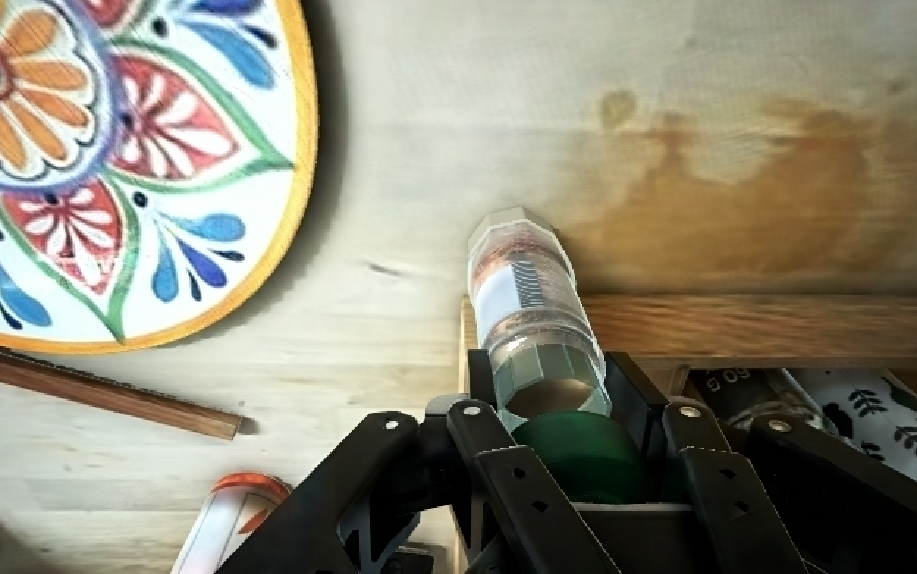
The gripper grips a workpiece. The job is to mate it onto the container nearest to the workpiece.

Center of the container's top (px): x=553, y=418
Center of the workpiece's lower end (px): x=565, y=465
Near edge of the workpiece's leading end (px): x=551, y=411
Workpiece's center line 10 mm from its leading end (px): x=572, y=496
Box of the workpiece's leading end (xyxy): [493, 409, 638, 515]
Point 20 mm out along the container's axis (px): x=568, y=475
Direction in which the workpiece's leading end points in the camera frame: [0.00, -0.45, 0.89]
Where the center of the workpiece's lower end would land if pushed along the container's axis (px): x=554, y=424

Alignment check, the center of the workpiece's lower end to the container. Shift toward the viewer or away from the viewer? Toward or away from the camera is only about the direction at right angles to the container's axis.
Toward

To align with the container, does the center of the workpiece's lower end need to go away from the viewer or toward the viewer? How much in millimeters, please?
2.7 mm toward

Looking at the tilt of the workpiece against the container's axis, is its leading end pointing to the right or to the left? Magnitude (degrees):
0°

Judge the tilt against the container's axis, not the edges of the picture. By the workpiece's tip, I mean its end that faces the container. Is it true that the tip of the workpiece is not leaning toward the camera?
Yes
